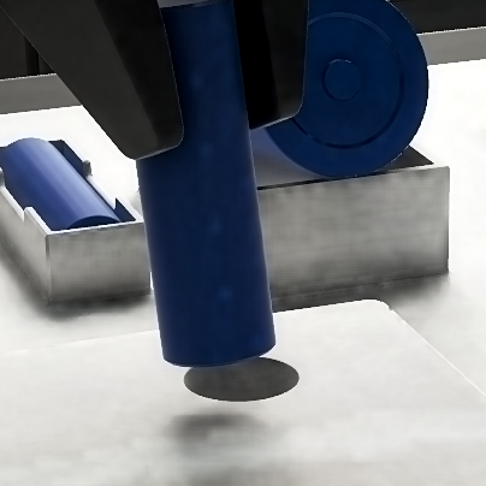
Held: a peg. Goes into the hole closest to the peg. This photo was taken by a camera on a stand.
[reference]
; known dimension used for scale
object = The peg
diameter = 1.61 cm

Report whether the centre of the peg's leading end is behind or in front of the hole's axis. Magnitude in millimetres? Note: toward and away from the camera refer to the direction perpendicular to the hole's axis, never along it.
11.0 mm in front
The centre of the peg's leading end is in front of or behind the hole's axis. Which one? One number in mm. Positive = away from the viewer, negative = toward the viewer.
-11.0
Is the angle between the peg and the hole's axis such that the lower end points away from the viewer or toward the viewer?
toward
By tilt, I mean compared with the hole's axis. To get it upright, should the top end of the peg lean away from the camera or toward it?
toward
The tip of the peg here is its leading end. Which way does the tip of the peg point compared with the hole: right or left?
Right
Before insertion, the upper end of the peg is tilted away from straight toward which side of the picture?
Left
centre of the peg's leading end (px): [219, 352]
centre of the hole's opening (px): [241, 377]
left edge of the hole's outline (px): [183, 379]
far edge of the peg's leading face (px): [220, 339]
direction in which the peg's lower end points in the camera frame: [0.13, 0.94, 0.30]
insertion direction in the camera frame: [0.02, 0.90, 0.44]
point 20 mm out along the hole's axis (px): [238, 248]
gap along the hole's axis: 8.5 mm
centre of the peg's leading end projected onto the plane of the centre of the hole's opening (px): [221, 408]
